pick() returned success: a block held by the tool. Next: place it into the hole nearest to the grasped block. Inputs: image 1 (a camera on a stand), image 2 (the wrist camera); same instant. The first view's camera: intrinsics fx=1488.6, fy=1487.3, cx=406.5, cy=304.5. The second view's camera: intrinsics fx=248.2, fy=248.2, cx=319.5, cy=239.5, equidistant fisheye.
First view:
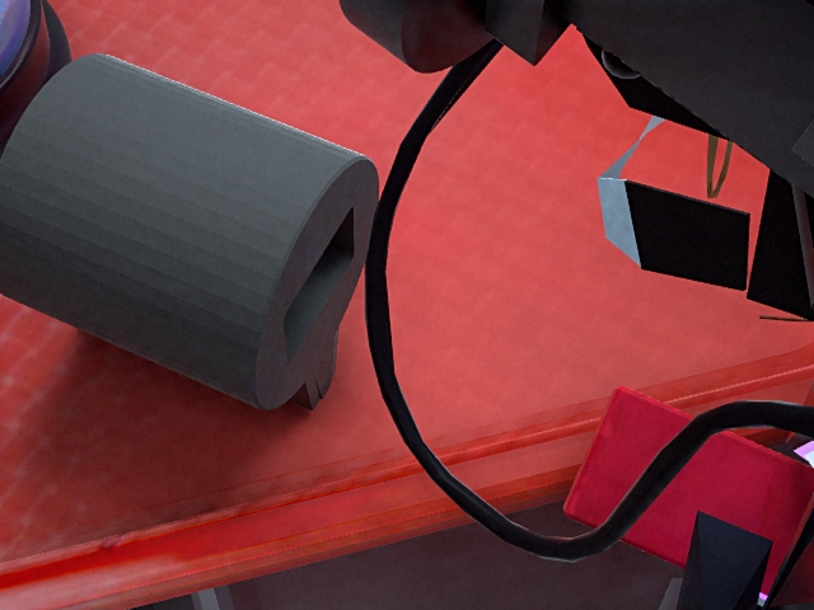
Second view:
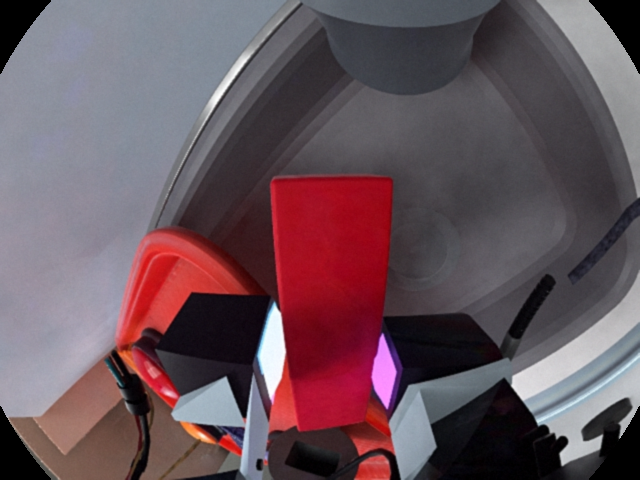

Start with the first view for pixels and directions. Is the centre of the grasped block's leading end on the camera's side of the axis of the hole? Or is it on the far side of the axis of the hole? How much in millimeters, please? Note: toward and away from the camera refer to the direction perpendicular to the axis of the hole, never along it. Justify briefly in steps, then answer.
The first view: leading end at [589, 448], hole at [320, 285]
The second view: leading end at [328, 413], hole at [313, 459]
Let g be the gap along the axis, d the offset away from the first view's camera, and s the offset downward in the first view
s ≈ 8.4 mm
In the first view it looks 55.4 mm out along the axis: 0.96 g + 0.27 d = 55.4
In the second view it looks 18.1 mm out along the axis: 0.26 g + 0.96 d + 0.03 s = 18.1
Solving: g = 56.8 mm, d = 3.2 mm
So: Far side, 3.2 mm
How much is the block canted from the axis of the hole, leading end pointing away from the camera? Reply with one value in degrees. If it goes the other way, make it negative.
-6
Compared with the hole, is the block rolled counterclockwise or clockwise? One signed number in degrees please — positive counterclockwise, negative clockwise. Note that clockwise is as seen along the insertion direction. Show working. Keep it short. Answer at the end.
Across its leading end, its midline runs from [561, 512] to [617, 384]
Matched to the hole, that would run from [565, 507] to [612, 392]
So it's rolled about 28° counterclockwise
So: 28
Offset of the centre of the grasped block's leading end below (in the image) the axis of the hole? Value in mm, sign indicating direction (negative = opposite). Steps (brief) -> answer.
Leading end at [589, 448], hole at [320, 285]
Gap along the axis ≈ 56.8 mm
Pushed straight in, it lands at [306, 328]
Its miss has a component of 45.1 px down in the image
Scale that way ≈ 5.38 px/mm
Offset = 45.1 / 5.38 = 8.4 mm
So: 8.4
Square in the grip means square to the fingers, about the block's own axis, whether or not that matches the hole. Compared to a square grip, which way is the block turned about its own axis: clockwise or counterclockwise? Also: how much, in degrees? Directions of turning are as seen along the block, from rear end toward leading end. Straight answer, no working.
Counterclockwise, 9°
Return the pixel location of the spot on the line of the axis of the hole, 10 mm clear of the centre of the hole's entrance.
[368, 305]
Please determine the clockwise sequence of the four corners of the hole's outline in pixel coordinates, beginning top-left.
[353, 203], [354, 256], [287, 366], [282, 317]
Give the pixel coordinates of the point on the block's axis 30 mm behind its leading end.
[747, 517]
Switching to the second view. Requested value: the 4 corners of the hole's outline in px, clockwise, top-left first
[295, 440], [341, 453], [332, 479], [283, 464]
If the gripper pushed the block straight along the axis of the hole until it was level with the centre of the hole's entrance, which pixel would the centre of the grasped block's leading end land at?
[327, 453]
